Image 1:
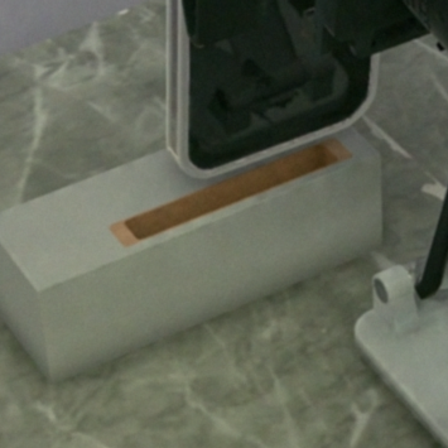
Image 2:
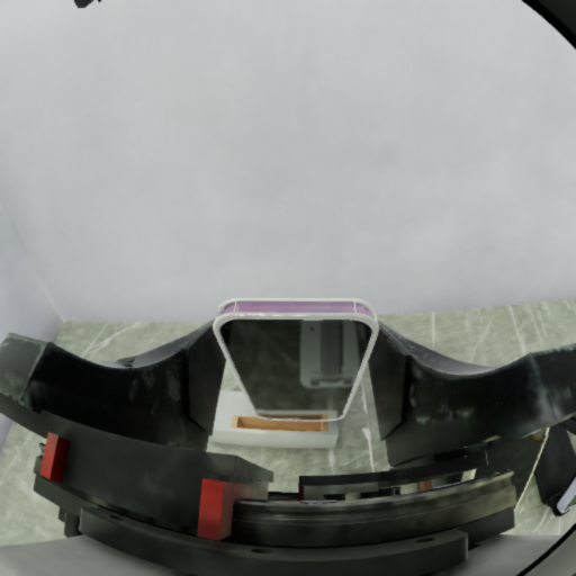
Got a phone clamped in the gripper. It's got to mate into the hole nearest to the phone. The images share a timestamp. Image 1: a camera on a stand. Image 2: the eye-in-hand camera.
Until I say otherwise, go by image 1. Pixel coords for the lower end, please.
(271,145)
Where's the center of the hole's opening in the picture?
(232,190)
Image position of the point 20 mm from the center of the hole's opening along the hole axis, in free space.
(228,143)
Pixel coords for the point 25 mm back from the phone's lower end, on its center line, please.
(274,88)
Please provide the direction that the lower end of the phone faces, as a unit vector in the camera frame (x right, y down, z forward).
[-0.04, 0.69, 0.72]
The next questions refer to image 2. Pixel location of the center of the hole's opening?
(279,424)
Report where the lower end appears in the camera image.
(299,416)
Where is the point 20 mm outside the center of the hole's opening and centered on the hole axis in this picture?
(276,415)
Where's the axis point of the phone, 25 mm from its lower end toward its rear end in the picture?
(299,407)
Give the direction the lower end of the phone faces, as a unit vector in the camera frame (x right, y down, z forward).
[0.05, 0.68, 0.73]
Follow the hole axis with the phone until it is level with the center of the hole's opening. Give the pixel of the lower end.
(300,419)
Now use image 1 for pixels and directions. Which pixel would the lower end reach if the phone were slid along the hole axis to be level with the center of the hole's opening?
(272,163)
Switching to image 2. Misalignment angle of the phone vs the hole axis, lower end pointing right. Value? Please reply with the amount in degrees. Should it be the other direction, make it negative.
-1
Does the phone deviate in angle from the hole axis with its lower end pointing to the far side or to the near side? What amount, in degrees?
6° to the far side
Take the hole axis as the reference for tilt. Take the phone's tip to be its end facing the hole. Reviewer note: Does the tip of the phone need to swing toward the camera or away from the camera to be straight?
The tip needs to swing 6° toward the camera.
